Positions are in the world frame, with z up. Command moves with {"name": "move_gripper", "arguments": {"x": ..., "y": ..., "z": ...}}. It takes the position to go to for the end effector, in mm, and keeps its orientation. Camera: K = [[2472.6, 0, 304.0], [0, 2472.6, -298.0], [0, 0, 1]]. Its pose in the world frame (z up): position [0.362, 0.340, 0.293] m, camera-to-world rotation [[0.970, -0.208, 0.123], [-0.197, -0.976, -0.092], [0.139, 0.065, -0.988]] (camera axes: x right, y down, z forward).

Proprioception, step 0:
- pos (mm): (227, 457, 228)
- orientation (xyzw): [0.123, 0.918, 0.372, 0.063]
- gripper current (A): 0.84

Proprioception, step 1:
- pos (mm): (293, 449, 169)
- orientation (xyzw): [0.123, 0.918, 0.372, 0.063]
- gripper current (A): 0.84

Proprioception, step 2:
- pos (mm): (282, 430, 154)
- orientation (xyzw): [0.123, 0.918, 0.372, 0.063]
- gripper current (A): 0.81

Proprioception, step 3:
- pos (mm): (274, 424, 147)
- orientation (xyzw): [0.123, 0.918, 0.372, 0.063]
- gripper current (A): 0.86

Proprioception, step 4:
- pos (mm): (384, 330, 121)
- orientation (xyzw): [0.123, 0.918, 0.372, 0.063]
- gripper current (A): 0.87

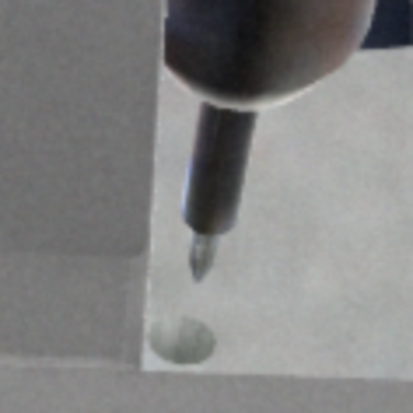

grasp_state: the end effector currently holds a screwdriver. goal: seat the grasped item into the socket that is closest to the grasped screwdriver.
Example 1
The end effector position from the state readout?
(384, 330, 121)
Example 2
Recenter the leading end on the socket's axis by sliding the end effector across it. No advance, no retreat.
{"name": "move_gripper", "arguments": {"x": 383, "y": 329, "z": 123}}
